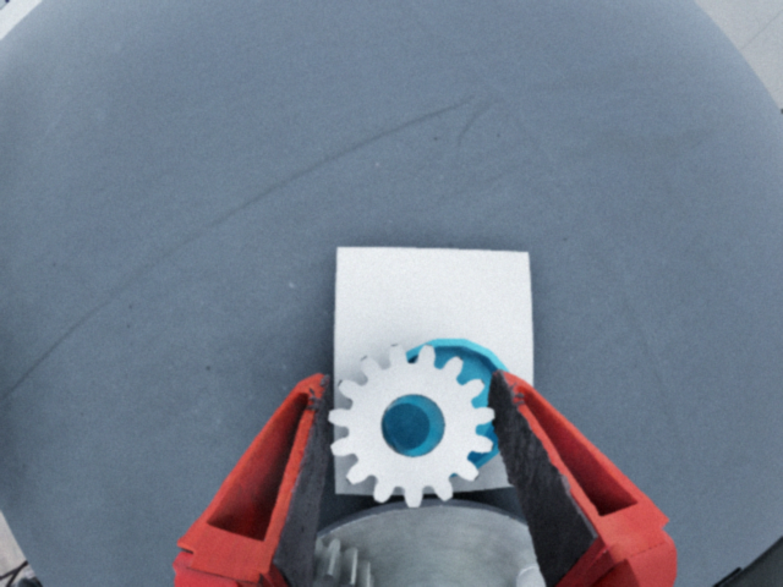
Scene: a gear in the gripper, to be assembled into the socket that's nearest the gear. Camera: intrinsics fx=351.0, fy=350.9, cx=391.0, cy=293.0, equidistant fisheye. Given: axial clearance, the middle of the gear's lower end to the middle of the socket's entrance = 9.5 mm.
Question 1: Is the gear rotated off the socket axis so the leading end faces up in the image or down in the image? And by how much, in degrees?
down, 14 degrees
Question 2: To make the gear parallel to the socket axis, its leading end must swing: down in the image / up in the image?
up
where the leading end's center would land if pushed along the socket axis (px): (403, 420)
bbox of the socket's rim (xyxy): [384, 345, 510, 470]
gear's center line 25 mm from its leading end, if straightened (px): (413, 449)
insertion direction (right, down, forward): [-0.04, 0.15, 0.99]
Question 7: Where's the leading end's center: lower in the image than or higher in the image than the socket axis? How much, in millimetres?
lower, 3.3 mm
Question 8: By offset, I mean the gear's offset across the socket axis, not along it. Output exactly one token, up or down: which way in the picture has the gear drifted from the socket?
down
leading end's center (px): (405, 426)
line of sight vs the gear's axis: 4 degrees
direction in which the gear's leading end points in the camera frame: [-0.03, 0.38, 0.92]
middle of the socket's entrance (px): (449, 410)
